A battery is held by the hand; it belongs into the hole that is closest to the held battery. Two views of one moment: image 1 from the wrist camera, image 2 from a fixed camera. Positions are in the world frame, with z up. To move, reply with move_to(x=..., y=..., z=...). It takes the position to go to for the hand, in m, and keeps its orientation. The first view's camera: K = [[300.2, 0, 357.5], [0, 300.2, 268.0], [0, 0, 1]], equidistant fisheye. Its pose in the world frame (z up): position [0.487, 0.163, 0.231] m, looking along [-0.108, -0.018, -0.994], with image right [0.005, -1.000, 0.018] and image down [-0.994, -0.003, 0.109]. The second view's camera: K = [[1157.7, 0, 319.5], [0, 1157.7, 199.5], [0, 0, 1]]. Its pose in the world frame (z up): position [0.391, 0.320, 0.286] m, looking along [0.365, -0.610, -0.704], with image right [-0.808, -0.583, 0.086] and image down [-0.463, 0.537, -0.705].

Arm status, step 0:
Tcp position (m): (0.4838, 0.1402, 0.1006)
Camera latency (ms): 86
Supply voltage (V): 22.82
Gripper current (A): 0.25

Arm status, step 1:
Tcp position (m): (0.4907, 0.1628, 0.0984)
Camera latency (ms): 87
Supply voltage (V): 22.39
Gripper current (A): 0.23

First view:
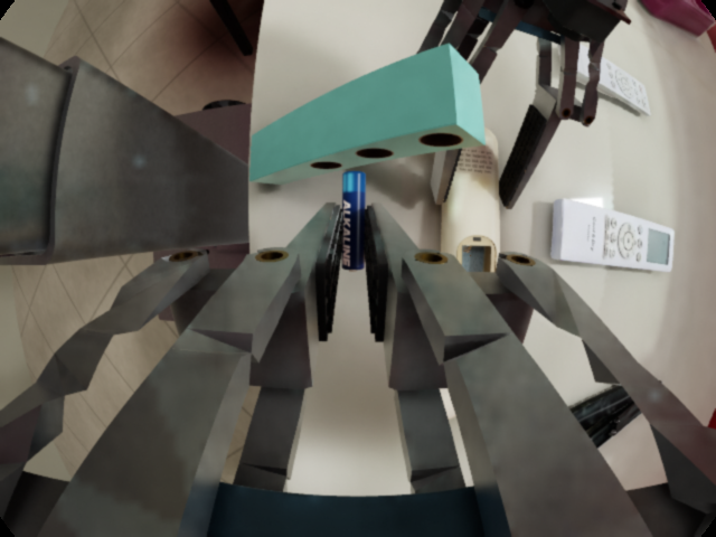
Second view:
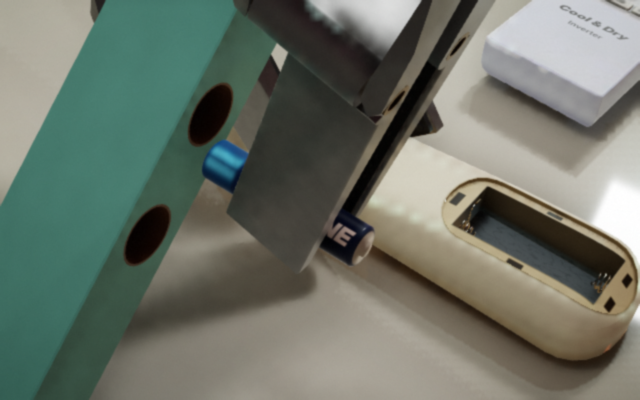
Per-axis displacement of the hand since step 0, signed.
(0.0069, 0.0226, -0.0022)

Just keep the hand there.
move_to(x=0.4907, y=0.1628, z=0.0984)

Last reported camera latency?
87 ms
